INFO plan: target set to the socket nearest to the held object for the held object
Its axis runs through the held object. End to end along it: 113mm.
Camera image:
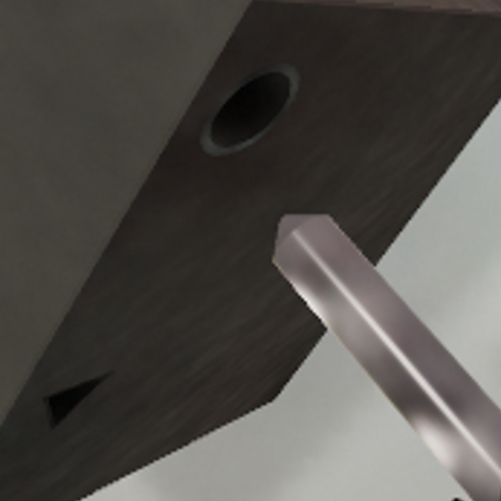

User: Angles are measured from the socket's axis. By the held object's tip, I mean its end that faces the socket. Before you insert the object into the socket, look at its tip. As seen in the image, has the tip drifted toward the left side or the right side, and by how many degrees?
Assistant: The right side, 2.2 degrees

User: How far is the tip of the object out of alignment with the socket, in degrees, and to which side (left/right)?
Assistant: 2.2 degrees, right

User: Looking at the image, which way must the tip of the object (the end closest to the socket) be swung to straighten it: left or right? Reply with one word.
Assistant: left

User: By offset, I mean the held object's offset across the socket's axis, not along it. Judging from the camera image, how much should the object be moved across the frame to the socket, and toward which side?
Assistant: 5.8 mm toward the right

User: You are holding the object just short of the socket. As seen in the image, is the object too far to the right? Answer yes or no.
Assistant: No

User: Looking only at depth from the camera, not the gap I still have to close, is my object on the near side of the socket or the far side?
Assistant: It's on the far side.

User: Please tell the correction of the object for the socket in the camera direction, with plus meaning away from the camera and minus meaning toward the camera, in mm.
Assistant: -1.9 mm
